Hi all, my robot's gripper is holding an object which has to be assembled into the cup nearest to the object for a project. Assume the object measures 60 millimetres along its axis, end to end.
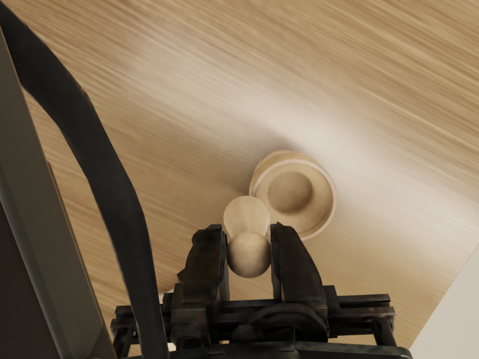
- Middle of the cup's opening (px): (294, 201)
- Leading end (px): (246, 217)
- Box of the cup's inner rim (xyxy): [255, 163, 333, 237]
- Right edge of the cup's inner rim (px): (332, 192)
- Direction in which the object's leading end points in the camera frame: [-0.01, -0.23, 0.97]
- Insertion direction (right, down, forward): [0.00, -0.21, 0.98]
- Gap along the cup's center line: 5 mm
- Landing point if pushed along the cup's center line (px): (246, 215)
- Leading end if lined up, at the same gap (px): (295, 203)
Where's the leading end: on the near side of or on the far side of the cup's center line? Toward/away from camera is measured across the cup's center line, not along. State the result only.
Far side
